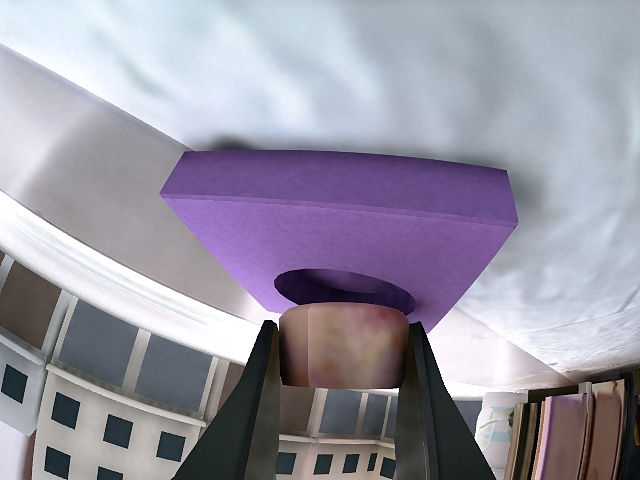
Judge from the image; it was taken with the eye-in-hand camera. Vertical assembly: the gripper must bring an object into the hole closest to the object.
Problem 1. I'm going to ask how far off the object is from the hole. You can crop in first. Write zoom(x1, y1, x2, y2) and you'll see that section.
zoom(210, 220, 440, 450)
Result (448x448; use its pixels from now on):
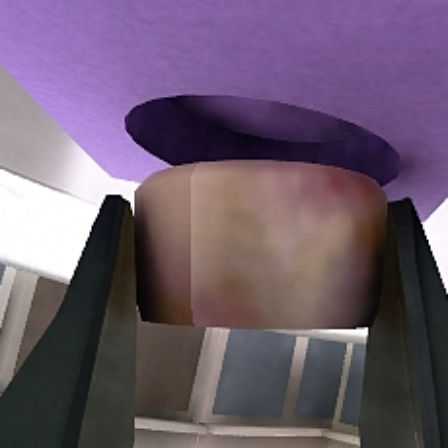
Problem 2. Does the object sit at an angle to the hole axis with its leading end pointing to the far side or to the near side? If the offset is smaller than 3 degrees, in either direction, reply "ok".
ok
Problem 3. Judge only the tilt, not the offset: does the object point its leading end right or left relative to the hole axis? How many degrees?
left, 8 degrees
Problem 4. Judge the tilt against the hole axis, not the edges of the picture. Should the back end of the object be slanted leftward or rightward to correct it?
It should be slanted leftward.
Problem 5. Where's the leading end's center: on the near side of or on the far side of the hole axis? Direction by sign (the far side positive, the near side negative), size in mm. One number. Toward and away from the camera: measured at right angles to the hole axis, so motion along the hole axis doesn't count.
10.5
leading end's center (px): [261, 192]
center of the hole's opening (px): [261, 155]
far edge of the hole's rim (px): [255, 190]
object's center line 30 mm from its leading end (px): [256, 327]
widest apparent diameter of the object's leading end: 245 px
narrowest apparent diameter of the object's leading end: 56 px
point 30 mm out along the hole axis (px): [233, 298]
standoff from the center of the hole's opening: 5.1 mm
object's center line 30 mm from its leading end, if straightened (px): [235, 325]
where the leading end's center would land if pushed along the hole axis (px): [265, 171]
